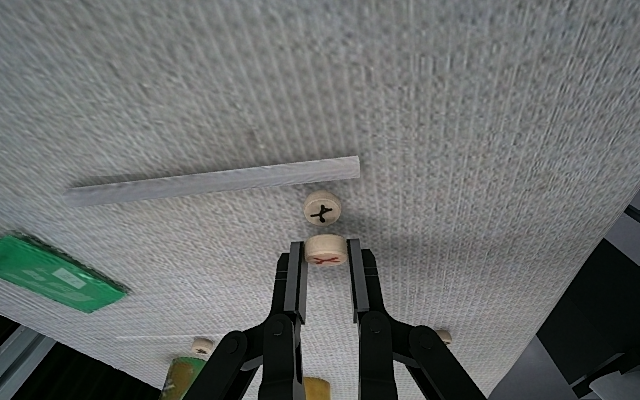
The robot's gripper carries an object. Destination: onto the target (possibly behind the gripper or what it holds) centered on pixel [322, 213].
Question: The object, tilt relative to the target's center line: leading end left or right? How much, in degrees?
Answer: left, 1.2°
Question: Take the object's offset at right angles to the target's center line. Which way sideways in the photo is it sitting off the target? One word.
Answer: right
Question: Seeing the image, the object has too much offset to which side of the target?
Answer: The right
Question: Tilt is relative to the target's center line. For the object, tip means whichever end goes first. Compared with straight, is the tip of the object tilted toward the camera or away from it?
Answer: The tip is tilted 20.0° toward the camera.
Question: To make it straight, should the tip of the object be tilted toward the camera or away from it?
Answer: The tip should be tilted 20.0° away from the camera.
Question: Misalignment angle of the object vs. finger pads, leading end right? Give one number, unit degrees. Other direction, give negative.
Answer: 0.1
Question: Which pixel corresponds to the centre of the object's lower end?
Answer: (325, 241)
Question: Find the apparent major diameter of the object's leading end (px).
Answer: 41 px
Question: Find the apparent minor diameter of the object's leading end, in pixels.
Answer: 16 px
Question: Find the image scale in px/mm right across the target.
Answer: 1.5
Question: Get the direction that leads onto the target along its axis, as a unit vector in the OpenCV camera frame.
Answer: [0.01, -0.62, 0.79]
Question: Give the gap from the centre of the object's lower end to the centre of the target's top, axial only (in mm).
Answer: 23.9 mm
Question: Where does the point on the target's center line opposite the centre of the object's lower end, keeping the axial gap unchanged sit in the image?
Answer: (322, 241)
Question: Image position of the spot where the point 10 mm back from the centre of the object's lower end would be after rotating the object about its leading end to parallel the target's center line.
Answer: (326, 255)
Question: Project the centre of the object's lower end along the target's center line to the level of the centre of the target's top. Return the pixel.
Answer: (325, 213)
